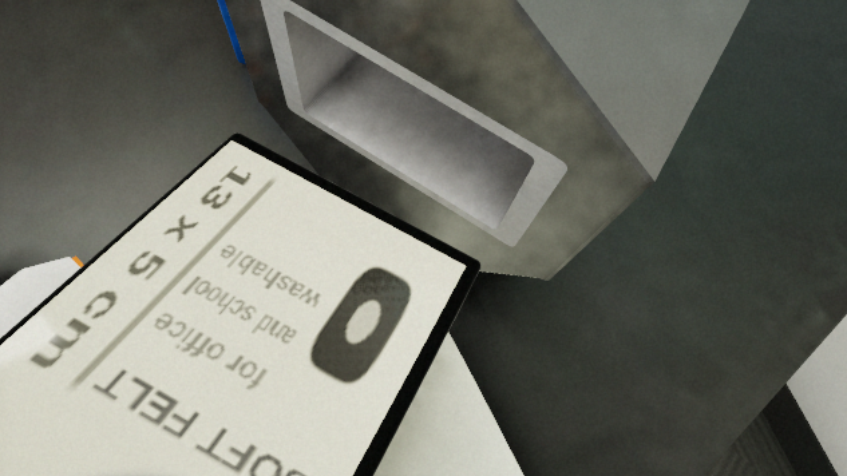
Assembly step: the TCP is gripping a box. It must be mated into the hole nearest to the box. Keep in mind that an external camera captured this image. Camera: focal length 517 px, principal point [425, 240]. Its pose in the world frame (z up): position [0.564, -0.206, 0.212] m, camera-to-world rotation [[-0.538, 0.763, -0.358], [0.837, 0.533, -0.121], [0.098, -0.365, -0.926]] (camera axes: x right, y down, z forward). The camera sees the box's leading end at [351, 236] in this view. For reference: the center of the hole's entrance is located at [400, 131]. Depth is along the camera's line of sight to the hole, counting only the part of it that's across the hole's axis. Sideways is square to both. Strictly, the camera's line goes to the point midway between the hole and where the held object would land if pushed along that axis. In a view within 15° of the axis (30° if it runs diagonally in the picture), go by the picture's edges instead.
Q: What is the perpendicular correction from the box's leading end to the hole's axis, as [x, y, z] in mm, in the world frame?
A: [0.0, -4.0, 5.1]
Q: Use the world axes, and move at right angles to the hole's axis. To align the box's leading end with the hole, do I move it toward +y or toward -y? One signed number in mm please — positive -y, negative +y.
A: 4
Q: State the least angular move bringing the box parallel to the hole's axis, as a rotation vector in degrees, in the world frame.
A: [0, 14, -4]
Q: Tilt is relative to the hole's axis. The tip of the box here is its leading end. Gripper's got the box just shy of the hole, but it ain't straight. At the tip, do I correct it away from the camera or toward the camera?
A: Toward
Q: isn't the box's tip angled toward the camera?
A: no
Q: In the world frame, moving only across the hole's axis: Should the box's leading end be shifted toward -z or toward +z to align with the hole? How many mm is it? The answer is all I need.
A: 5 mm +z
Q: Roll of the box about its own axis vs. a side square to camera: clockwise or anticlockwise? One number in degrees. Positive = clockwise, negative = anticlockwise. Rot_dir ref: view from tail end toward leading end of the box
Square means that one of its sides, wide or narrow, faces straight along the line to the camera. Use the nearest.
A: -15
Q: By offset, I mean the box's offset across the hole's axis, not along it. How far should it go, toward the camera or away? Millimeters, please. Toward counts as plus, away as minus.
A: +4 mm
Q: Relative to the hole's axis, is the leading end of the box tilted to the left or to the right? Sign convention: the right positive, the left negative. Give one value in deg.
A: 0
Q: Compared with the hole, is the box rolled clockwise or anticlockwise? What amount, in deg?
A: 0°
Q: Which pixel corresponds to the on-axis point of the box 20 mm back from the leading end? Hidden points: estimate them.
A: [292, 312]
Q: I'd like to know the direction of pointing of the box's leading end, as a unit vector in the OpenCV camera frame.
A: [0.44, -0.69, 0.57]
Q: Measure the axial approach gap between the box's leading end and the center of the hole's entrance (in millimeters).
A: 24
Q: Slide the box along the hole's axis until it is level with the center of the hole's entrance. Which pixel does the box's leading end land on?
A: [414, 153]
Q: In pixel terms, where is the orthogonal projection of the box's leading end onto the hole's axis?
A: [333, 215]
